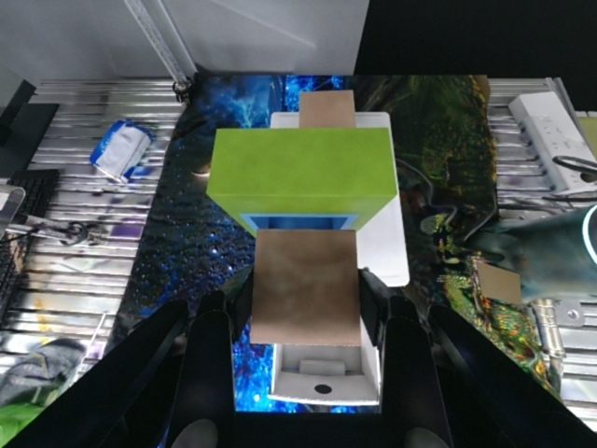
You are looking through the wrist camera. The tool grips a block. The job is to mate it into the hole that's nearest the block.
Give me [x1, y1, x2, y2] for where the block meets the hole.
[200, 170, 400, 370]
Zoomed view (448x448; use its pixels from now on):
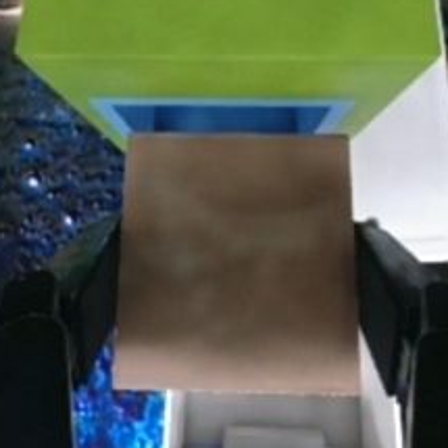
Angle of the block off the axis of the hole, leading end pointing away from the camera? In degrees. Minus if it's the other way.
-5
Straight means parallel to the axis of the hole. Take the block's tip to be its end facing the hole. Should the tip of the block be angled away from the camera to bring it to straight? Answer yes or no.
yes
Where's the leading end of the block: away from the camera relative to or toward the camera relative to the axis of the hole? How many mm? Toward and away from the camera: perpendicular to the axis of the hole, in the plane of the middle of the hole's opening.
Unclear from this view: probably between 5.0 mm toward and 6.0 mm away. A closer look or another angle would help.
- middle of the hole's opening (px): (223, 135)
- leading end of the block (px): (236, 149)
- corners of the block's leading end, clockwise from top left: (126, 131), (350, 133), (308, 161), (163, 159)
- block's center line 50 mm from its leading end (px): (235, 318)
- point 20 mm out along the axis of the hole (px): (222, 196)
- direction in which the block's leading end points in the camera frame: [0.01, -0.98, 0.21]
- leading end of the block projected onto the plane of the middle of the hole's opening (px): (236, 133)
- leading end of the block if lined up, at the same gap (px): (223, 151)
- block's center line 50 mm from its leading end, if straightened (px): (235, 321)
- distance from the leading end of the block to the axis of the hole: 5.5 mm
